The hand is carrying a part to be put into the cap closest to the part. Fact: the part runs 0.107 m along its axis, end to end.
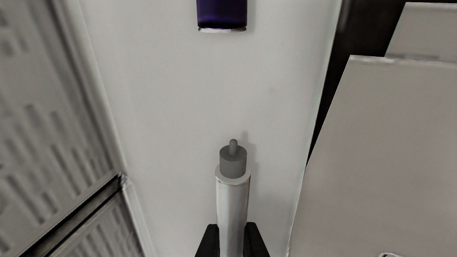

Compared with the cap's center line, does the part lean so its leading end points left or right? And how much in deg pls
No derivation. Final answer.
right, 1°
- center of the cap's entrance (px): [222, 29]
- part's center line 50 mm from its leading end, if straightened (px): [233, 235]
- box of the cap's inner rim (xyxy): [202, 27, 242, 32]
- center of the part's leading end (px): [233, 139]
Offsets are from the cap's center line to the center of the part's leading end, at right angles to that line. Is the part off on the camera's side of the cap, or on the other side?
the camera's side
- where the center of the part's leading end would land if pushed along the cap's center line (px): [233, 31]
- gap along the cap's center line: 32.2 mm
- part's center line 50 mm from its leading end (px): [231, 233]
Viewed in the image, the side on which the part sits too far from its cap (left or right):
Right
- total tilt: 1°
